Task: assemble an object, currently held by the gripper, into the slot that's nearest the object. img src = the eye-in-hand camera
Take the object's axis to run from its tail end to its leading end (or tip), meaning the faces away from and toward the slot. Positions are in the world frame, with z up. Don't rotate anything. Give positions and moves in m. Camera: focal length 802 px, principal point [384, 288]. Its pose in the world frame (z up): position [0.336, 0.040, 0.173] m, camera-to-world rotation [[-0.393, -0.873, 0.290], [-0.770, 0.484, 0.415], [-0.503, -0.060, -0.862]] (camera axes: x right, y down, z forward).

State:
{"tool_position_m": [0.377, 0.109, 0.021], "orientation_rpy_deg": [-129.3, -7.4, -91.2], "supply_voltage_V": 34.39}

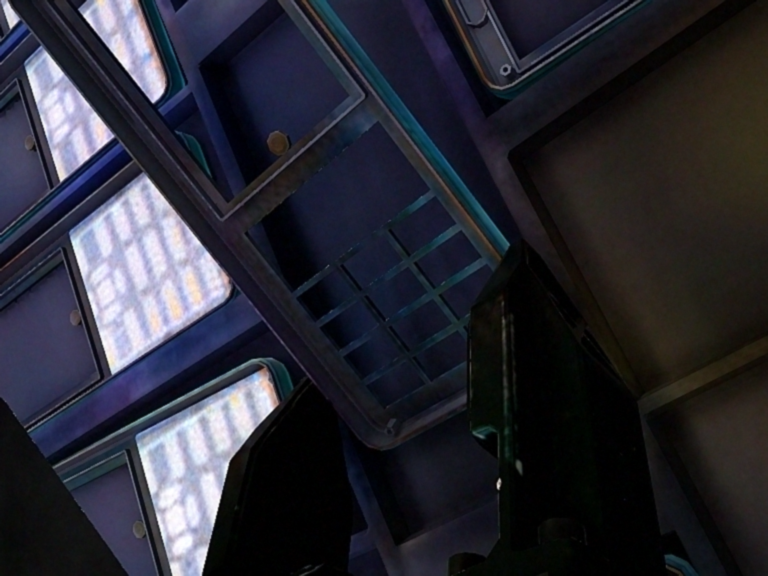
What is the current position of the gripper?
[0.377, 0.109, 0.021]
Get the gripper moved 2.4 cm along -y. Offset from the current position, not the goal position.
[0.000, -0.024, 0.000]
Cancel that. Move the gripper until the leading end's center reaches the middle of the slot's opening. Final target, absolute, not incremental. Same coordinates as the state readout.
[0.367, 0.111, -0.010]
